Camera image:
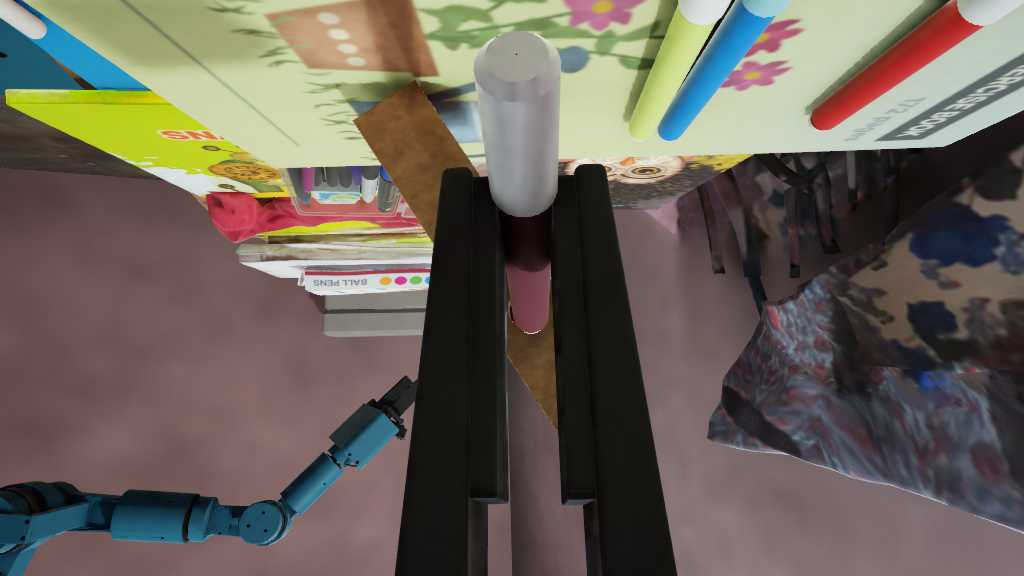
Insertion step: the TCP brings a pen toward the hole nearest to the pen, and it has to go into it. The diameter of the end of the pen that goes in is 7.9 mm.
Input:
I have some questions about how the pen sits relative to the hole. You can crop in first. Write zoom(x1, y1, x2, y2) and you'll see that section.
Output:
zoom(460, 260, 580, 380)
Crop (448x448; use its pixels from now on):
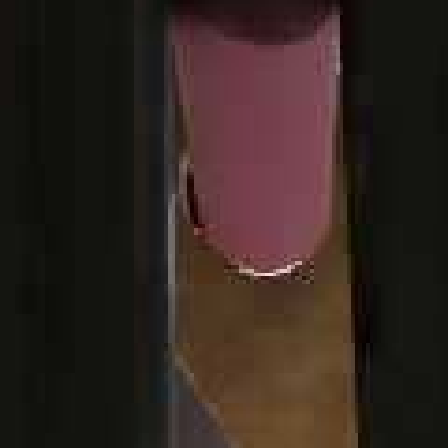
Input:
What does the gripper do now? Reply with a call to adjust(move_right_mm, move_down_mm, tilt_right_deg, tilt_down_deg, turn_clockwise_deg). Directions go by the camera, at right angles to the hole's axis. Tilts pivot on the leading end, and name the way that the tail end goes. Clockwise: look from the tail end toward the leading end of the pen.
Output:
adjust(-1.0, -3.3, 1, 15, 0)
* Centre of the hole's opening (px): [250, 181]
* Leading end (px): [266, 232]
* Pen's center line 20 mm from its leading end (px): [260, 126]
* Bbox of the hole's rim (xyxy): [178, 110, 321, 253]
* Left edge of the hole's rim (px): [177, 181]
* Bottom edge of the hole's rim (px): [250, 254]
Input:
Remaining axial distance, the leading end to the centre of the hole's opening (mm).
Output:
Hard to tell when looking along the axis: roughly 0 to 13 mm. A side view would help.
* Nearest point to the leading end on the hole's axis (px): [249, 179]
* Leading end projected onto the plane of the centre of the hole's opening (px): [266, 233]
